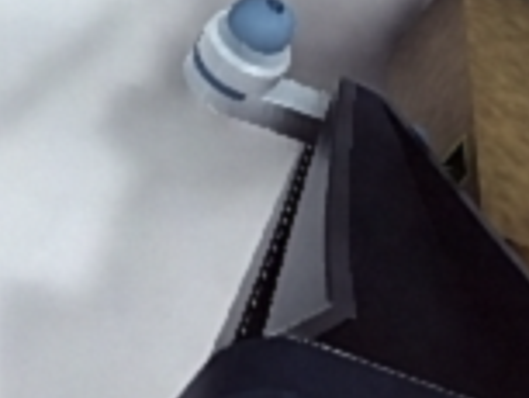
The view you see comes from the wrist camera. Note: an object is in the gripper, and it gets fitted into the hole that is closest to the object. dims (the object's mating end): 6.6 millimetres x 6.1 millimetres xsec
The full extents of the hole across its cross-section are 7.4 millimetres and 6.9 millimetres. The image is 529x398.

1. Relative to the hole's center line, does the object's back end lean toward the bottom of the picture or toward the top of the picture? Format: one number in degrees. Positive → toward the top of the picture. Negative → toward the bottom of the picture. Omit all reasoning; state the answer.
-1
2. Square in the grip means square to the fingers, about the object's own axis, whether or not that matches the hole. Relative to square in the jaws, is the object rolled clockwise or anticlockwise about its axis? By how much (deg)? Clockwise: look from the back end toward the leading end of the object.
Can't tell exactly from this view: somewhere between 19 degrees clockwise and 19 degrees anticlockwise. A closer look or another angle would help.
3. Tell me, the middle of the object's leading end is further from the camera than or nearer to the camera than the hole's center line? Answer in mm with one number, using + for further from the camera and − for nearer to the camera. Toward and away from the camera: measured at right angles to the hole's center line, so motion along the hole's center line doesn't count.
1.9
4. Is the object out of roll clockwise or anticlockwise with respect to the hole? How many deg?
Hard to tell from this view: somewhere between 6 degrees clockwise and 32 degrees anticlockwise. A closer look or another angle would help.
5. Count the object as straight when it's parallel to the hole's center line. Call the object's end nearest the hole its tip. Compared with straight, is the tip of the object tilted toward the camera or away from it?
The tip is tilted 3° away from the camera.
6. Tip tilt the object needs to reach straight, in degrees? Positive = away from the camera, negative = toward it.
-3°
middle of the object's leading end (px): (419, 156)
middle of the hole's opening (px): (453, 169)
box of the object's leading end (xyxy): [408, 130, 430, 183]
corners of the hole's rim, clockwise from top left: (463, 139), (466, 175), (443, 201), (441, 163)
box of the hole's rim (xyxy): [441, 139, 466, 201]
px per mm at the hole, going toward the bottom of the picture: 6.4
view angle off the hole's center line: 64 degrees
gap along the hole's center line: 5.8 mm
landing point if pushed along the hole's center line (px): (448, 169)
